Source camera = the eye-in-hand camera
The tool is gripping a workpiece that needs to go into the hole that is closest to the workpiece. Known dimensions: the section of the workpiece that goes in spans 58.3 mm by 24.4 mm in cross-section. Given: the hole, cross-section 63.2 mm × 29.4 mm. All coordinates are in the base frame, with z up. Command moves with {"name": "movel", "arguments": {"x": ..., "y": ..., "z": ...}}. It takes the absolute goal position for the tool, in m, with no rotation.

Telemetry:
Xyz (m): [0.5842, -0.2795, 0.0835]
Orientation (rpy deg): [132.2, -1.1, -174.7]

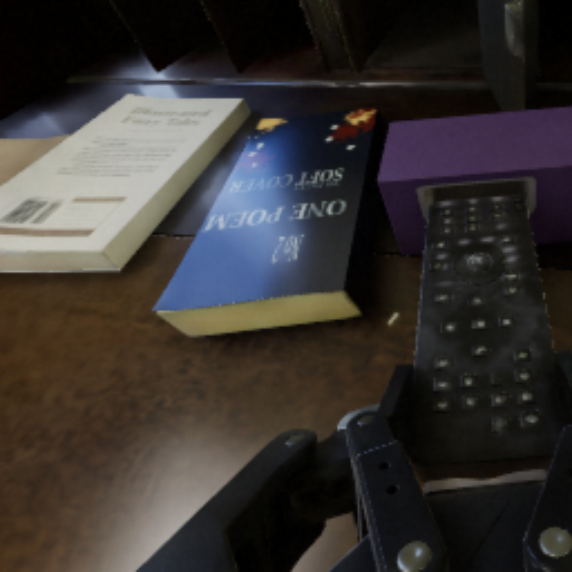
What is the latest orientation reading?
[132.2, -1.1, -174.7]
